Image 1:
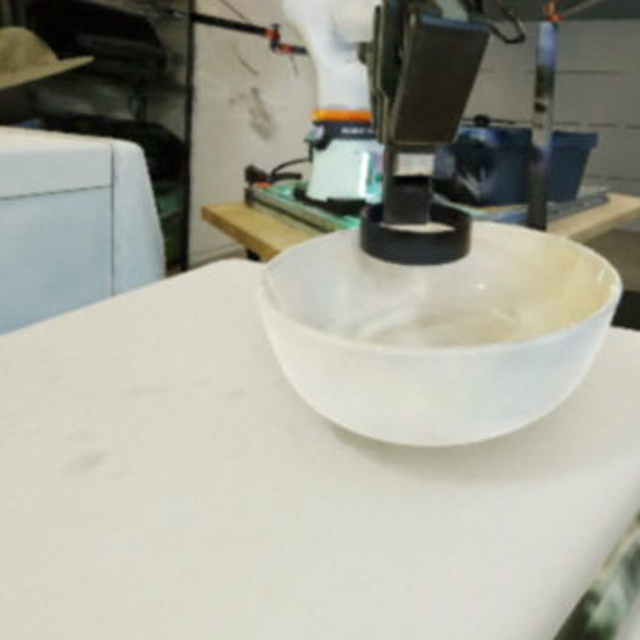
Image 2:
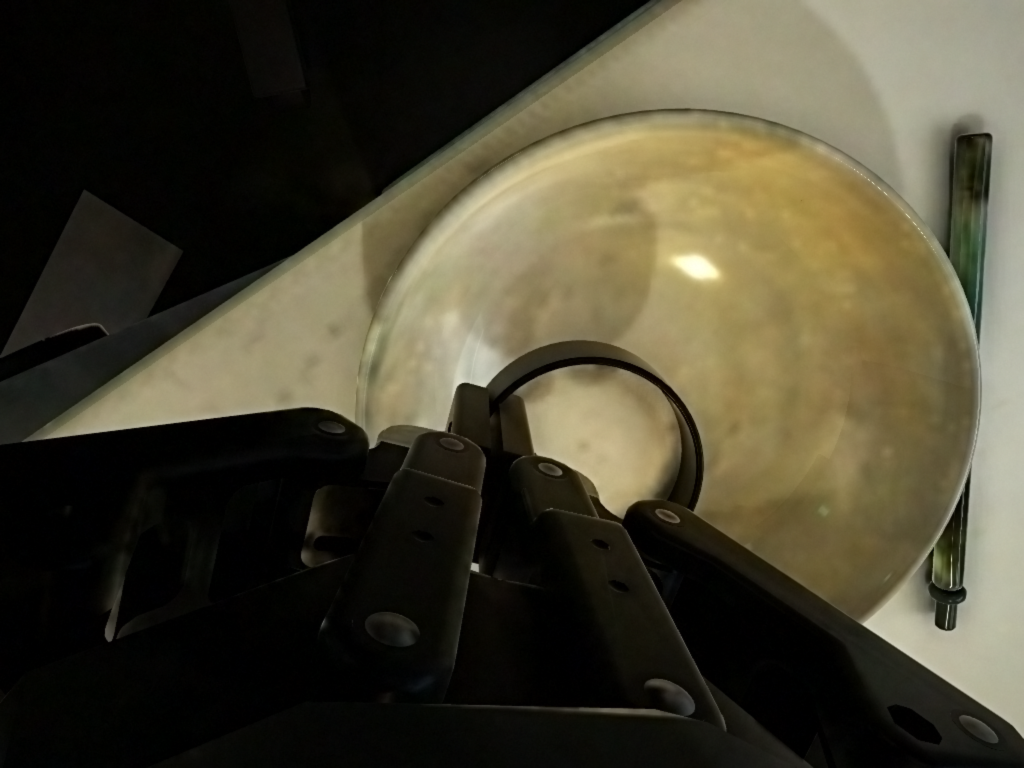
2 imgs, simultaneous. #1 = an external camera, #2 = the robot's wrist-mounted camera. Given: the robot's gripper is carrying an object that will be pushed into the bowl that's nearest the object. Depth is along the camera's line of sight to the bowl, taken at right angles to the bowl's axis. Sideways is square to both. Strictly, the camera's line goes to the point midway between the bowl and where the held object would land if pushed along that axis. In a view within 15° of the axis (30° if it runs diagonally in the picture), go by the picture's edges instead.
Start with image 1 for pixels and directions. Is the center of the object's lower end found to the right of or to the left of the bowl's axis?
Left
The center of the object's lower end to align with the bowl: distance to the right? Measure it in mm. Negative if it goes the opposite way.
12.1
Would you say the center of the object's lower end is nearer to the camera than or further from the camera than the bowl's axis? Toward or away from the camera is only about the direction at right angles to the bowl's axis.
Further
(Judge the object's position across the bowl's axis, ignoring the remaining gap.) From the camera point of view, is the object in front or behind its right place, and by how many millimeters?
Behind, 15.4 mm
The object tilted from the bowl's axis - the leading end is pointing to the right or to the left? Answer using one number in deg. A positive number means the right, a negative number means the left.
-2.9
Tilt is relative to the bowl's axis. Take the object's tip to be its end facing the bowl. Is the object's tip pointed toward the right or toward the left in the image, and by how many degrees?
Toward the left, 2.9°
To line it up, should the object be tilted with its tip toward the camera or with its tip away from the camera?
Tilt it 2.6° with its tip toward the camera.
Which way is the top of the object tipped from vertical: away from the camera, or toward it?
toward
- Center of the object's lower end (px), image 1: (415, 244)
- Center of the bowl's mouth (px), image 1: (443, 261)
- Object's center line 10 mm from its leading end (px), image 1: (417, 223)
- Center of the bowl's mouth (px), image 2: (660, 439)
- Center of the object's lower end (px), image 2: (575, 449)
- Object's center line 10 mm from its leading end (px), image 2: (582, 466)
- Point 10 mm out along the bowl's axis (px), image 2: (670, 456)
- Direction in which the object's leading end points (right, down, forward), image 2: [-0.09, -0.29, 0.95]
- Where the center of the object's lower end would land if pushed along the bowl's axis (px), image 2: (574, 446)
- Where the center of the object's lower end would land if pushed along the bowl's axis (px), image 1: (415, 249)
